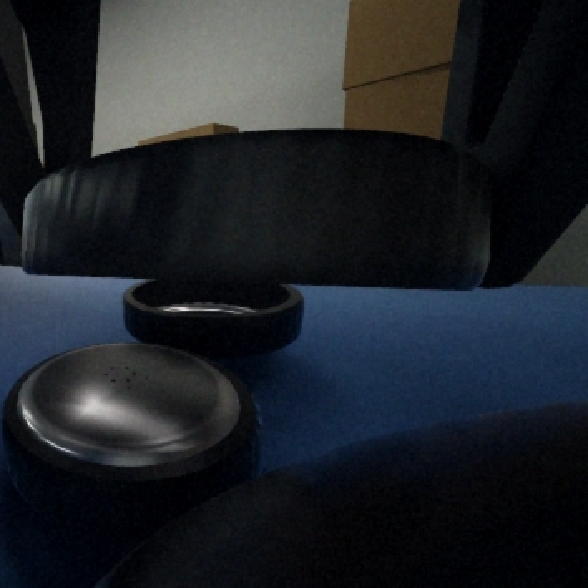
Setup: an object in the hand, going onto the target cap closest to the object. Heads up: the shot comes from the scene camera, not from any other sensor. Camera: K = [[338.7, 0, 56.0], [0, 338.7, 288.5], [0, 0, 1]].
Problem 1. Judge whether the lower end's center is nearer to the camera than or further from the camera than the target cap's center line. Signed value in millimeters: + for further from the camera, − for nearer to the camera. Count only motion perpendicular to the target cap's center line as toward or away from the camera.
-15
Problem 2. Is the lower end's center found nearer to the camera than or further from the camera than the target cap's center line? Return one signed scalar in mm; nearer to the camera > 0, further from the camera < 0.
15
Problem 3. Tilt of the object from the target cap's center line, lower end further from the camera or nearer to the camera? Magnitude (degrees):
13° nearer
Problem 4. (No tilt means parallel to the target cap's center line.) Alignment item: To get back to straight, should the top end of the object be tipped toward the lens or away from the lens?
The top end should be tipped 13° toward the lens.
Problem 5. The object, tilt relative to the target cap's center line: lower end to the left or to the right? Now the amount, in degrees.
5° left
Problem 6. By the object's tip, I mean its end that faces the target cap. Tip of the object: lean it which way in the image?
Right
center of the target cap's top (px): [119, 374]
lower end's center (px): [199, 280]
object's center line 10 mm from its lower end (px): [202, 218]
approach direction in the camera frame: [0.11, 0.97, 0.24]
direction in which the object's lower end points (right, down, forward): [-0.04, 1.00, 0.04]
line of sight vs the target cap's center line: 62°
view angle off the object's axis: 90°
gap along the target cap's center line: 25 mm
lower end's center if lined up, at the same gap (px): [112, 268]
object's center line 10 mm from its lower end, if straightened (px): [198, 217]
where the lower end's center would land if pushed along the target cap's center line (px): [200, 416]
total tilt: 14°
